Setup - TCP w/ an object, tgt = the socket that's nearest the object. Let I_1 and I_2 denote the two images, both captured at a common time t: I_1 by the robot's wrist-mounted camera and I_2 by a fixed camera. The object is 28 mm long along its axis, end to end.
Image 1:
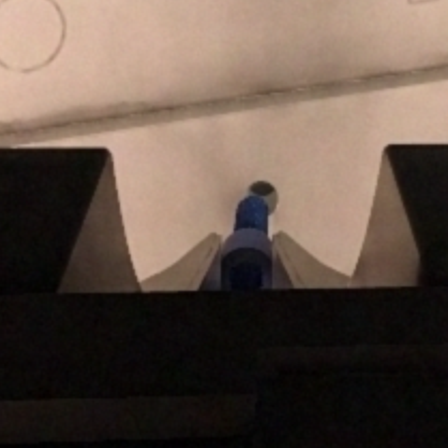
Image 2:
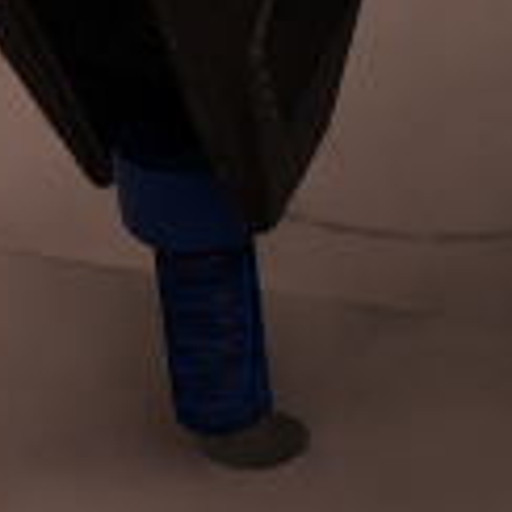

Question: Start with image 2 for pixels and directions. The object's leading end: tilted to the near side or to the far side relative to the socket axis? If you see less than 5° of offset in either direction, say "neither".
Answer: neither
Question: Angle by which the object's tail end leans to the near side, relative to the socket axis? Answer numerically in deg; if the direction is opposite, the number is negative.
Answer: 4
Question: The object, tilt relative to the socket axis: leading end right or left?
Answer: right
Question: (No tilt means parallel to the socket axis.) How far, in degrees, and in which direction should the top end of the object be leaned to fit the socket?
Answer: 3° to the right
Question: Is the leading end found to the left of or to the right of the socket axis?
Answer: left
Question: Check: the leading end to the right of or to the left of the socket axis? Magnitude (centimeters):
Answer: left, 0.24 cm
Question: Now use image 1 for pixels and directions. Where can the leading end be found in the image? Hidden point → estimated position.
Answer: x=252, y=210
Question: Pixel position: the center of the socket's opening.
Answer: x=260, y=199
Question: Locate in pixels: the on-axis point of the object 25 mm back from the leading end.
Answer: x=246, y=268
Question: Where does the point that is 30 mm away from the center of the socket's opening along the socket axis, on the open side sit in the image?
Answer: x=256, y=255
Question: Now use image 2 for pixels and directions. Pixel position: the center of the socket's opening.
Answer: x=254, y=438
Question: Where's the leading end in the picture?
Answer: x=222, y=405
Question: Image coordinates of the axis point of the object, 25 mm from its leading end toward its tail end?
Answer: x=192, y=160
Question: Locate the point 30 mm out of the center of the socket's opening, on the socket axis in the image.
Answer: x=234, y=131
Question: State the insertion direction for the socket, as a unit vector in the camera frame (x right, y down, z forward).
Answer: [0.06, 0.84, 0.54]
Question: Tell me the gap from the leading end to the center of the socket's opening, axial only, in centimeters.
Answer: 0.36 cm
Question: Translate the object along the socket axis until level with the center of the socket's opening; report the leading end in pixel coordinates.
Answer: x=225, y=441
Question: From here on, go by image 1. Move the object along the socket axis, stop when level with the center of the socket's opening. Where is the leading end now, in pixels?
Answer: x=253, y=205
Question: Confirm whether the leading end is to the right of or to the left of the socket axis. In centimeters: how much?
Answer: left, 0.18 cm
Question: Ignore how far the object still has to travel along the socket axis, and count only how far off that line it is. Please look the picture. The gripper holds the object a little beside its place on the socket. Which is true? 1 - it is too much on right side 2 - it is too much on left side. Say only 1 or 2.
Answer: 2
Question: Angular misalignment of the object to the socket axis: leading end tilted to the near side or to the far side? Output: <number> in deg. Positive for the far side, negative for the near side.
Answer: -4
